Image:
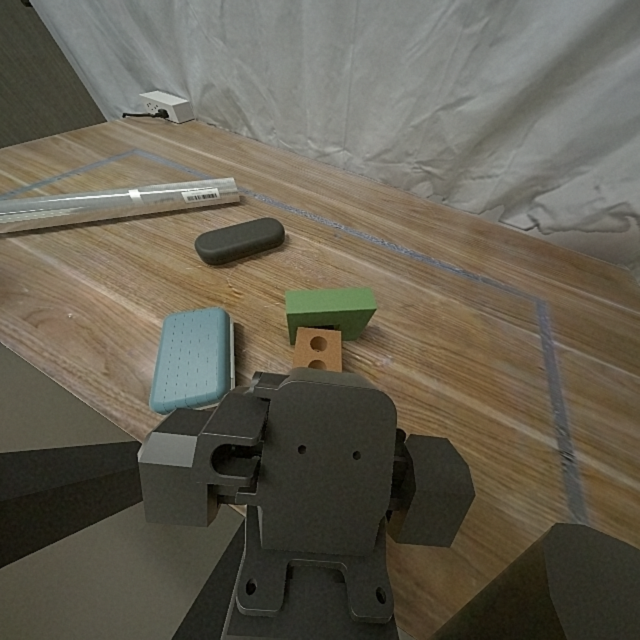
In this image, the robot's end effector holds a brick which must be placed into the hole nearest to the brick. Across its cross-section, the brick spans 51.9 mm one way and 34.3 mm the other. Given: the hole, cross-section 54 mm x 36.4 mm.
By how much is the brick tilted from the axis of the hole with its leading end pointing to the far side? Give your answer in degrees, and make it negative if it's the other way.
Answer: +7
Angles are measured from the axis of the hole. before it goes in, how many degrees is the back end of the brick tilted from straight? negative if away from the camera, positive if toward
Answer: +7°
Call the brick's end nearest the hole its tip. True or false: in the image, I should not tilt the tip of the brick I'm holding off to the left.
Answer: False
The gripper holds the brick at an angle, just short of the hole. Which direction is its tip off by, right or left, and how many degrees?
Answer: Right, 9 degrees
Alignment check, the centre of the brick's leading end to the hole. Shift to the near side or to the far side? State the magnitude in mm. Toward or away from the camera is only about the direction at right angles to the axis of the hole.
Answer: Unclear from this view: somewhere between 2.0 mm to the near side and 12.0 mm to the far side. A closer look or another angle would help.
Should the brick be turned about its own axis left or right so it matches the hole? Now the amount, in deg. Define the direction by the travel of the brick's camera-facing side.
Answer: Left, 1 deg
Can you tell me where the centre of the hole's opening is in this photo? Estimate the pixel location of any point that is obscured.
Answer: (317, 332)
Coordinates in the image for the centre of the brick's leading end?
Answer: (318, 336)
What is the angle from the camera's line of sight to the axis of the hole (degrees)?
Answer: 65 deg
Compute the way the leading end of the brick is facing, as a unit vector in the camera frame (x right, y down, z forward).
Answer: [0.05, -0.81, 0.58]
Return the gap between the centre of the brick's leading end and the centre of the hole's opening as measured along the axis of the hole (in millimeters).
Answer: 8.1 mm
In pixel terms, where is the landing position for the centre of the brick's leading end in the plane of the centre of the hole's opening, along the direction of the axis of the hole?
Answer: (317, 330)
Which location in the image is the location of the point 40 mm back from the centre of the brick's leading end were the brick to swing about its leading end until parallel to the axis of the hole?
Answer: (322, 367)
